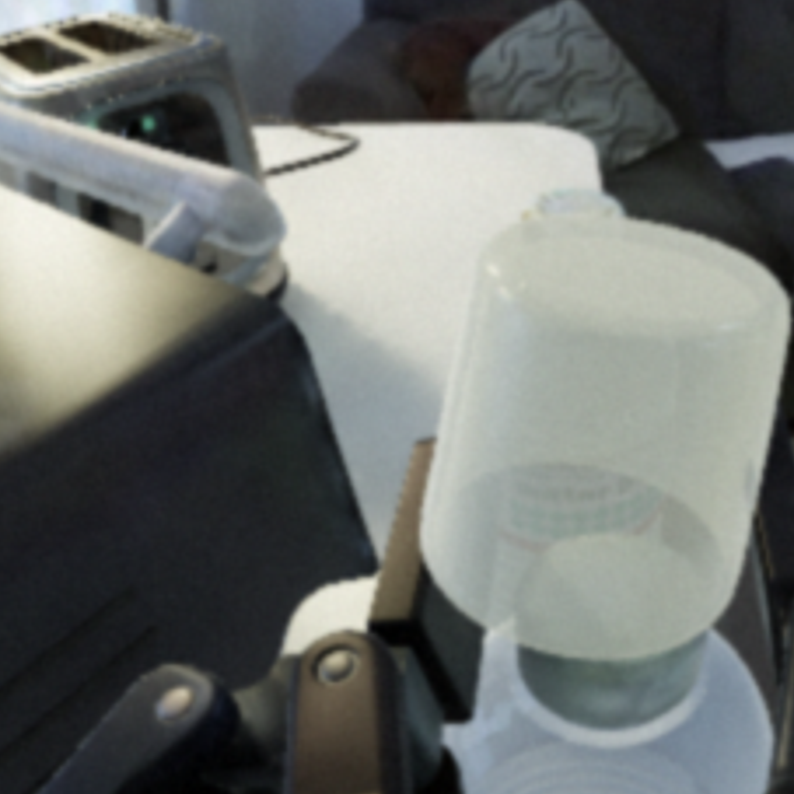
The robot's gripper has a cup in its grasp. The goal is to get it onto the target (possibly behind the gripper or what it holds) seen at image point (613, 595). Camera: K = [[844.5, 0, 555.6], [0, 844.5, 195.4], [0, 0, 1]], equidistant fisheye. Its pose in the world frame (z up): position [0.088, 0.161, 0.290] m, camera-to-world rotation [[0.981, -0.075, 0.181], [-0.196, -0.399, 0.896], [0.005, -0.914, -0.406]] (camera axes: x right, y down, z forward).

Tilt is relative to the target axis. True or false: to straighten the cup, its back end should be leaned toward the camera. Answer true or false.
true
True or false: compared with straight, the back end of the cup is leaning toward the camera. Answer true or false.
false
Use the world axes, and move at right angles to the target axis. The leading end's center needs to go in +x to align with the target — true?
Yes
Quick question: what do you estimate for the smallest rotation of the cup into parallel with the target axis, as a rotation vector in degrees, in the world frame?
[6, -10, 0]
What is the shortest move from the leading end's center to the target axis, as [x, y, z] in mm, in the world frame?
[5.3, 1.4, 0.0]
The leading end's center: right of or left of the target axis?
Left
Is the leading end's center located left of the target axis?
Yes
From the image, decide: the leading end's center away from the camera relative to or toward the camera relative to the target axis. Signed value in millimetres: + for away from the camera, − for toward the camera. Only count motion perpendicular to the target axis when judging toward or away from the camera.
-3
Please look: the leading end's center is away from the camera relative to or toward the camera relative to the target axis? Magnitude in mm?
3 mm toward
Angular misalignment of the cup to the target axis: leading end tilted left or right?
Left
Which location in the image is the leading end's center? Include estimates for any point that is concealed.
(580, 546)
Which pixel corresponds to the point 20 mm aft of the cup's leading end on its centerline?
(609, 411)
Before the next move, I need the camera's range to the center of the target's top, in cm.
11.9 cm
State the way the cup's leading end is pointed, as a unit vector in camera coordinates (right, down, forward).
[-0.15, 0.95, 0.27]
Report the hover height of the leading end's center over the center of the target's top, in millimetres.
13
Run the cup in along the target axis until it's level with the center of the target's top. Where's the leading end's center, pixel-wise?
(577, 609)
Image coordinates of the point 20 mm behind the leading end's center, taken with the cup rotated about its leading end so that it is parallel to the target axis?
(584, 424)
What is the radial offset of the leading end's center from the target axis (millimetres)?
5
